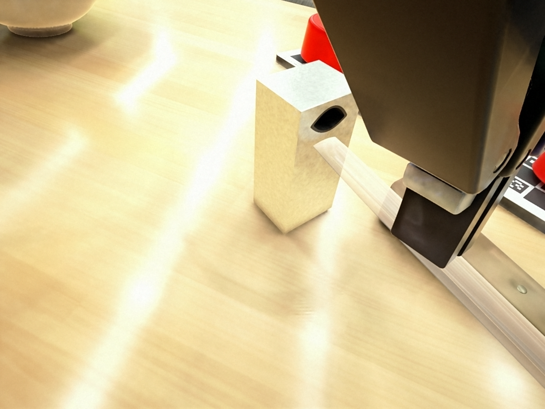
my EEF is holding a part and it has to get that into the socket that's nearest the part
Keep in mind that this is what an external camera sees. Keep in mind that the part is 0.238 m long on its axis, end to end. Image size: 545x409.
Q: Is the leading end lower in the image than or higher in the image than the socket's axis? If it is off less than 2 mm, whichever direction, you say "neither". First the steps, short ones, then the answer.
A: Leading end at (324, 141), socket at (329, 119)
Gap along the axis ≈ 3.2 mm
Pushed straight in, it lands at (319, 137)
Its miss has a component of 20.7 px down in the image
Scale that way ≈ 2.44 px/mm
Offset = 20.7 / 2.44 = 8.5 mm
Final answer: lower

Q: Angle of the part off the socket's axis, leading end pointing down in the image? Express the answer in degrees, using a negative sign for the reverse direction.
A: -7

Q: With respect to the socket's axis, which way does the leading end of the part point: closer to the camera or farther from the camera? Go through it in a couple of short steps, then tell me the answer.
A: If it were straight, the part would be seen about 58° from end-on
It's seen about 65° from end-on
Its tail end leans 65 - 58 = 7° farther from the camera, so its leading end points closer to the camera
Final answer: closer

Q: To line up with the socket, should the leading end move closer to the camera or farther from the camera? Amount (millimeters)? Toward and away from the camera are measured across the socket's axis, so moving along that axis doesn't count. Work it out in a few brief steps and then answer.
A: Leading end at (324, 141), socket at (329, 119)
Gap along the axis ≈ 3.2 mm
Pushed straight in, it lands at (319, 137)
Its miss has a component of 2.3 px farther from the camera
Scale that way ≈ 1.28 px/mm
Offset = 2.3 / 1.28 = 1.8 mm
Final answer: 1.8 mm closer

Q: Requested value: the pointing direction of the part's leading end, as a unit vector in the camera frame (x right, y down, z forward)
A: [-0.58, -0.71, 0.39]
